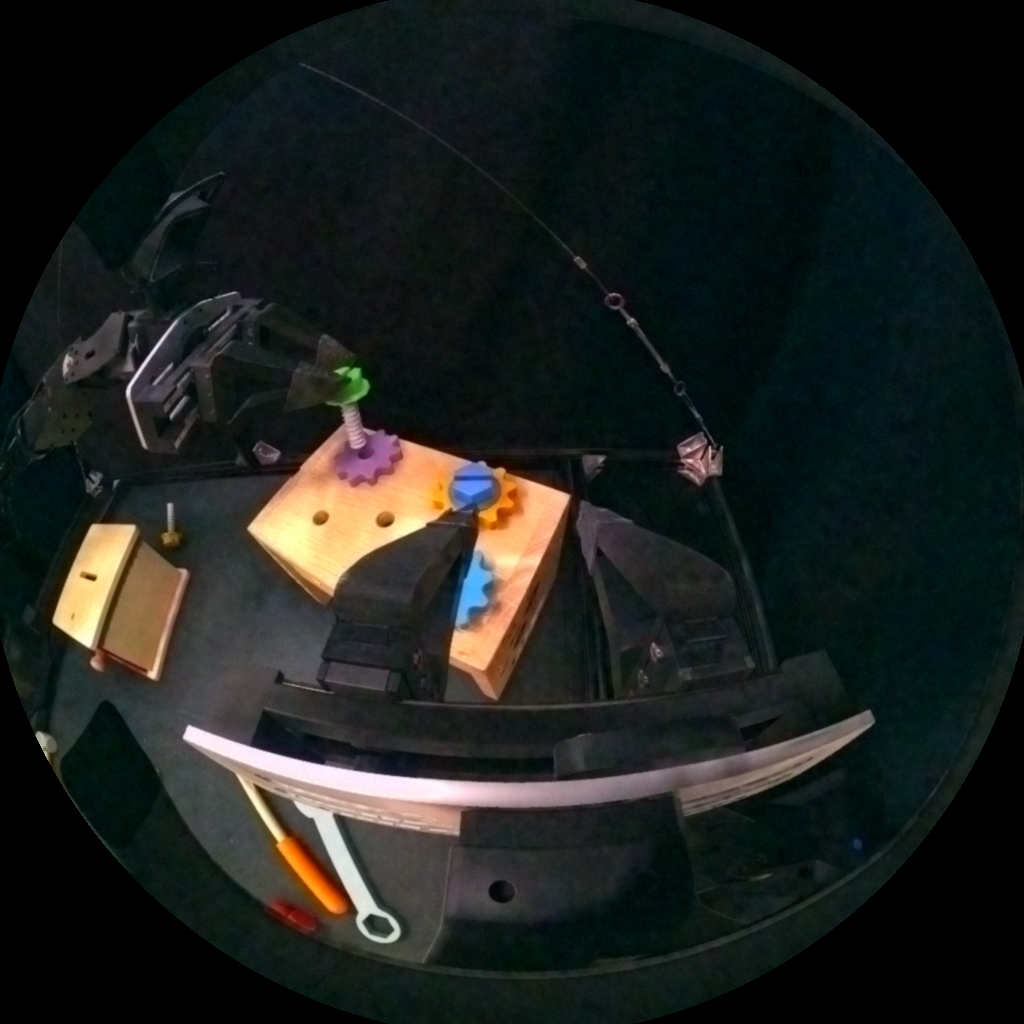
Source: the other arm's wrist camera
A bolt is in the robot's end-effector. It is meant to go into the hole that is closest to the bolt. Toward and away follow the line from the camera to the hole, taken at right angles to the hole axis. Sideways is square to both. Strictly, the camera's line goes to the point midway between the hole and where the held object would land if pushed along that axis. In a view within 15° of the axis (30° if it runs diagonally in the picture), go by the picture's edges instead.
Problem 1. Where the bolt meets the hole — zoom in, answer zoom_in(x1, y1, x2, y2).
zoom_in(300, 380, 400, 480)
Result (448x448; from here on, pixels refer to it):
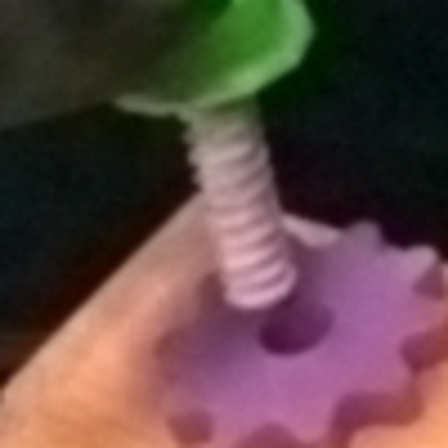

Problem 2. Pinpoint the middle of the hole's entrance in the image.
(296, 327)

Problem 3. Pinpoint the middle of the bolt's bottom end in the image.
(259, 295)

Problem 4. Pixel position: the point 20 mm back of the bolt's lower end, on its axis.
(234, 197)

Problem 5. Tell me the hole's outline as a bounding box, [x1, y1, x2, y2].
[259, 299, 334, 355]

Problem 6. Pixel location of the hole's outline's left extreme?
(260, 343)

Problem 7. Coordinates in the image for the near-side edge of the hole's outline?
(306, 350)

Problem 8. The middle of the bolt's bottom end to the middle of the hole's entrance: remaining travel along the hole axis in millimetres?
5.2 mm

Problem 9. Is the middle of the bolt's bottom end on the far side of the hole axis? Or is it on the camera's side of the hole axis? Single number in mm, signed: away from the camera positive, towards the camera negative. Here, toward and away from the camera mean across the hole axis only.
5.5

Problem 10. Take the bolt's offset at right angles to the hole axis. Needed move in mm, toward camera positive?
5.5 mm
